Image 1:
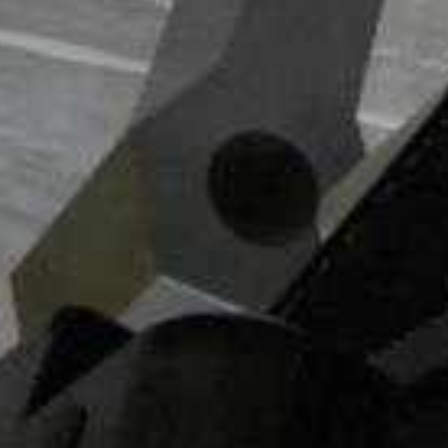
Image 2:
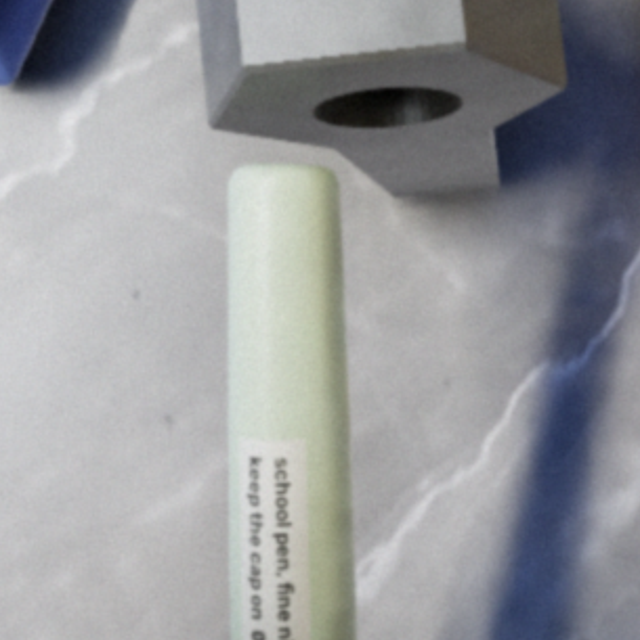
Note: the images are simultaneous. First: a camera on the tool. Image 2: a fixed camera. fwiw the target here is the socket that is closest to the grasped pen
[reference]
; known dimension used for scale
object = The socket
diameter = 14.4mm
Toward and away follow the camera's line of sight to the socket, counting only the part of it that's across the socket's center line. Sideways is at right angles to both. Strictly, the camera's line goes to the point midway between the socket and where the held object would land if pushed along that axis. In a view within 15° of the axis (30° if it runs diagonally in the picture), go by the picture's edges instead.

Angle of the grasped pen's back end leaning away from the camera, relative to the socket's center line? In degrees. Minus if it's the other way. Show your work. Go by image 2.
If it were straight, the grasped pen would be seen about 78° from end-on
It's seen about 89° from end-on
Its back end leans 89 - 78 = 11° away from the camera, so its leading end points toward the camera
=> 11
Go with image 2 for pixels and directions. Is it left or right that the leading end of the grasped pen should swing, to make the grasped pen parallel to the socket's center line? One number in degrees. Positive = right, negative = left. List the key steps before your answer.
Leading end at (284, 163)
30 mm back along its center line: (292, 480)
If it were straight, that would be at (317, 493)
The difference has a component of 29.3 px left
At about 11.39 px/mm, that's 29.3 / 11.39 = 2.6 mm
Its back end leans asin(2.6 / 30) = 5° that way, so its leading end points right
=> -5
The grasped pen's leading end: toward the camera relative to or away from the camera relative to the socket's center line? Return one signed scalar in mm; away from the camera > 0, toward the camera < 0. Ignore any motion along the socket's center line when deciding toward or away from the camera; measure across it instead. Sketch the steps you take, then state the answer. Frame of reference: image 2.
Image 2: leading end at (284, 163), socket at (389, 109)
Image 1: leading end at (345, 234), socket at (264, 188)
Let g be the gap along the axis, d the offset away from image 2's camera, and s the offset to the right in image 2
s ≈ -10.0 mm
In image 2 it looks 4.2 mm out along the axis: 0.97 g + 0.26 d + 0.02 s = 4.2
In image 1 it looks 3.1 mm out along the axis: 0.54 g + 0.81 d - 0.21 s = 3.1
Solving: g = 5.1 mm, d = -2.2 mm
=> -2.2
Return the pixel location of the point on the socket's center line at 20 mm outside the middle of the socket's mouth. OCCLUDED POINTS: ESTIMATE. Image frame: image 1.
(336, 116)
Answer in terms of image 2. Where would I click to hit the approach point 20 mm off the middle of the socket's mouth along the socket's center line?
(411, 313)
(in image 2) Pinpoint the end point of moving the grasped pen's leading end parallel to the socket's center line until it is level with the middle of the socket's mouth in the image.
(279, 109)
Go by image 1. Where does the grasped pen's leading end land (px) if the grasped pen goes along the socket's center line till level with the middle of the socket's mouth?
(327, 250)
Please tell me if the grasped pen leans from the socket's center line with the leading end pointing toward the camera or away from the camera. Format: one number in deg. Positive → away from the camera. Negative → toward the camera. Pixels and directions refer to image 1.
-11
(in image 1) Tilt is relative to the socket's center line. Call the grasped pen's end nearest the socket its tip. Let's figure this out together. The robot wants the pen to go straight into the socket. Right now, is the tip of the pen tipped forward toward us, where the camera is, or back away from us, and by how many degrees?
Forward toward us, 11 degrees.
